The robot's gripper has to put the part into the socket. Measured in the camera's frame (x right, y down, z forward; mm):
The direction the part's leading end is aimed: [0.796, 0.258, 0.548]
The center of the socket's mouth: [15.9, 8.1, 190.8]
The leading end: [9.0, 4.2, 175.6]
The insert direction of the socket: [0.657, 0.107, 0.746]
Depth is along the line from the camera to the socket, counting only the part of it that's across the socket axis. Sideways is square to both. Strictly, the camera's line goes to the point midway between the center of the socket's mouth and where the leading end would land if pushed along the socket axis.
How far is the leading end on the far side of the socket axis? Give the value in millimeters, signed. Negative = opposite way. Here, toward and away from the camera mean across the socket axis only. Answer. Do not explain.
-4.6
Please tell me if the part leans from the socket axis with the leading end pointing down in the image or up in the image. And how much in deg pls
down, 7.8°
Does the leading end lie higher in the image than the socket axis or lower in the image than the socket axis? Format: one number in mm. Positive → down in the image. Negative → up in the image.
-2.5
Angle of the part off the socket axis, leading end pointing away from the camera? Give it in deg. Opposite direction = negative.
-14.4
